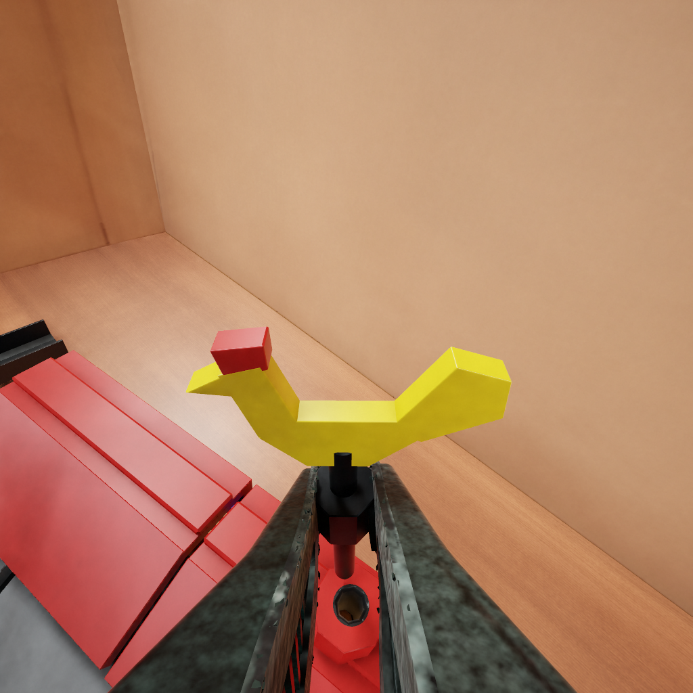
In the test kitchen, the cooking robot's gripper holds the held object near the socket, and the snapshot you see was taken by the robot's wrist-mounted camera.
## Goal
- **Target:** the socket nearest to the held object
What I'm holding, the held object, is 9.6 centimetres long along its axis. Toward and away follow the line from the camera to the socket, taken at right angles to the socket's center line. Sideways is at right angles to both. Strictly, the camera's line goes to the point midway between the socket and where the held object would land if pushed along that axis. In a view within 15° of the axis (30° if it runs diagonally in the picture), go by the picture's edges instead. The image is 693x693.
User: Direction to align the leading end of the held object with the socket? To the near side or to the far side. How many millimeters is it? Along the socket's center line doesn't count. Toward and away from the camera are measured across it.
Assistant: near side, 5.5 mm
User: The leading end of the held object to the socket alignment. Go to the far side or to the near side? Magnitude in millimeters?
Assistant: near side, 5.5 mm
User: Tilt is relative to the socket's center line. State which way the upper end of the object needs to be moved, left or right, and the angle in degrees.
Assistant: Right, 7 degrees
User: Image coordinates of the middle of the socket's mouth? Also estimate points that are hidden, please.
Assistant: [351, 604]
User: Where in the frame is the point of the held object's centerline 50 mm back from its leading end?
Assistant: [343, 493]
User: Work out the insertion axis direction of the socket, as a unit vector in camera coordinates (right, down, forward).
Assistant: [-0.12, 0.73, 0.67]
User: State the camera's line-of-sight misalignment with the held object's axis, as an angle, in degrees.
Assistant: 18°
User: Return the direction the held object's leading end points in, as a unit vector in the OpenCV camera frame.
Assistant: [0.00, 0.75, 0.66]
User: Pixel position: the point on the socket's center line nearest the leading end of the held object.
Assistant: [352, 601]
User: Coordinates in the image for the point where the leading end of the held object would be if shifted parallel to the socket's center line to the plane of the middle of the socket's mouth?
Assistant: [343, 578]
